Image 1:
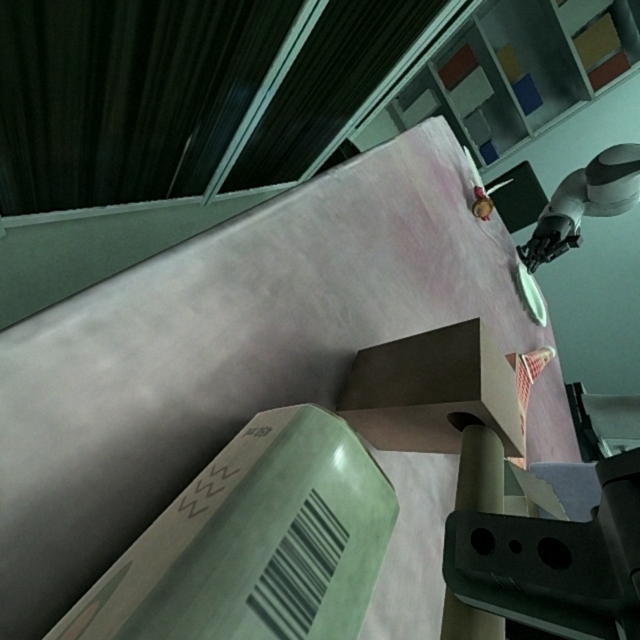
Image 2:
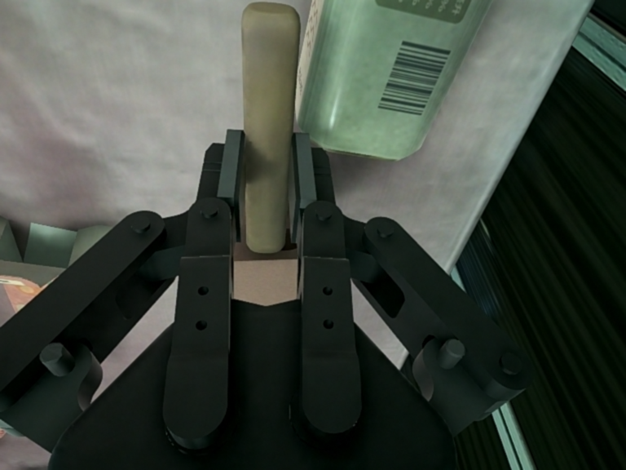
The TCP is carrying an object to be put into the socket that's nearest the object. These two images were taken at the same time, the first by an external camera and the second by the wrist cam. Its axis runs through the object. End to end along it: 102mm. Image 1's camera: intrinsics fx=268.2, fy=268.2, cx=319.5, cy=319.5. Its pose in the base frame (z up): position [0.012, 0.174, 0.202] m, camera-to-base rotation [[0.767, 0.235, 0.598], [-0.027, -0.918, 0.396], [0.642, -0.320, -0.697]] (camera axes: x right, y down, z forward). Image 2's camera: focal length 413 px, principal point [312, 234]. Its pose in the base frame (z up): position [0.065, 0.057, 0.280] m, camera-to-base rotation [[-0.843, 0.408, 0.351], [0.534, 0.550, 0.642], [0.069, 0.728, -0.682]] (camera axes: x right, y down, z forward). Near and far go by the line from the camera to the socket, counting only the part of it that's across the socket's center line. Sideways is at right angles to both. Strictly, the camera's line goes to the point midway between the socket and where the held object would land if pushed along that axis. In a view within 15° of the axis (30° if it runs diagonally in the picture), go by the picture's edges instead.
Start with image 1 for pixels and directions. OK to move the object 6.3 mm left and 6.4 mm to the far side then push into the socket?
Not yet. That move goes the wrong way. Tilt the object's tail end 3° right and 6° to the far side, pivoting on its leading end. Shift the object 6.3 mm left and 6.4 mm to the near side. Then guide it straight in.
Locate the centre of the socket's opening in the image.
[466, 423]
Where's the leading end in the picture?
[482, 436]
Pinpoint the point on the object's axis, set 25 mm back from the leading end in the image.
[480, 492]
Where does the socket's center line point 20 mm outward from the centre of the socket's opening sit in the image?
[465, 468]
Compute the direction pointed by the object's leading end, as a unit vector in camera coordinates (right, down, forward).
[0.46, -0.58, 0.68]
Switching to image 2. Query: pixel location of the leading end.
[265, 243]
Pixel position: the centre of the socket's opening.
[283, 239]
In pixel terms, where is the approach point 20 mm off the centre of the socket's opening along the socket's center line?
[280, 209]
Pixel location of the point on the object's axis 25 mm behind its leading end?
[266, 203]
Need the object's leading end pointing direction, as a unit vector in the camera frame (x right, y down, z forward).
[-0.10, 0.69, 0.72]
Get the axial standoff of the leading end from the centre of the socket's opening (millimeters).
1.4
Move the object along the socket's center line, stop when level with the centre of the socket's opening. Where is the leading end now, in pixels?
[266, 245]
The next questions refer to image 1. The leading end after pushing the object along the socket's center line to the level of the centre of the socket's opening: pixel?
[482, 433]
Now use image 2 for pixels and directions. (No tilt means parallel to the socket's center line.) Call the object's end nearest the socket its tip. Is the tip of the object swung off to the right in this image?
No.
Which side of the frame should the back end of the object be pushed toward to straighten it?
Left
